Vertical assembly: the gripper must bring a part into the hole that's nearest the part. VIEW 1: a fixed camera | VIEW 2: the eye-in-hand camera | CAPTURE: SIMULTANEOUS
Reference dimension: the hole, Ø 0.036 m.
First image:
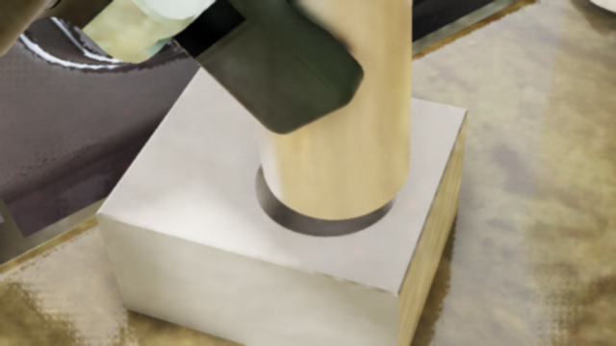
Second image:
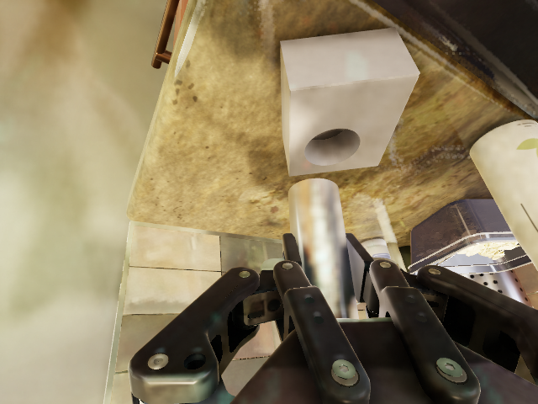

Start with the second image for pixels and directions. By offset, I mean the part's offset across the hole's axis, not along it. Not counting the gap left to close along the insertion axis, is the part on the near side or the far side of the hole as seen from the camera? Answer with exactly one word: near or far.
far

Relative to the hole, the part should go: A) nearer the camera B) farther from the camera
A

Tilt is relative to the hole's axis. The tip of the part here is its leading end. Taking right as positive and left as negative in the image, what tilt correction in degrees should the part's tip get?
-5°

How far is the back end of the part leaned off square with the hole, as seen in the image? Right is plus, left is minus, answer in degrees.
-5°

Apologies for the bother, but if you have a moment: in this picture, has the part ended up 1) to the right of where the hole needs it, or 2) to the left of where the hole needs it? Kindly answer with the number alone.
2

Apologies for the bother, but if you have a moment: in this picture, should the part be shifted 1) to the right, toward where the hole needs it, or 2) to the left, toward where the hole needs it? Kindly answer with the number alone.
1
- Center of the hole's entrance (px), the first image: x=327, y=181
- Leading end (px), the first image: x=336, y=162
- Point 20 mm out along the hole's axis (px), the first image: x=324, y=121
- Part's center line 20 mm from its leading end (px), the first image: x=331, y=96
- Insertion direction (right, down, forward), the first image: [0.05, 0.70, 0.72]
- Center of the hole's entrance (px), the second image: x=332, y=148
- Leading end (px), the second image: x=312, y=191
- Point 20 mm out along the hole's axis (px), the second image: x=338, y=174
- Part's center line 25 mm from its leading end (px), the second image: x=316, y=228
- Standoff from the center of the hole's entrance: 25 mm
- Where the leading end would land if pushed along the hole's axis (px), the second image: x=306, y=159
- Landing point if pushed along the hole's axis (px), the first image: x=338, y=237
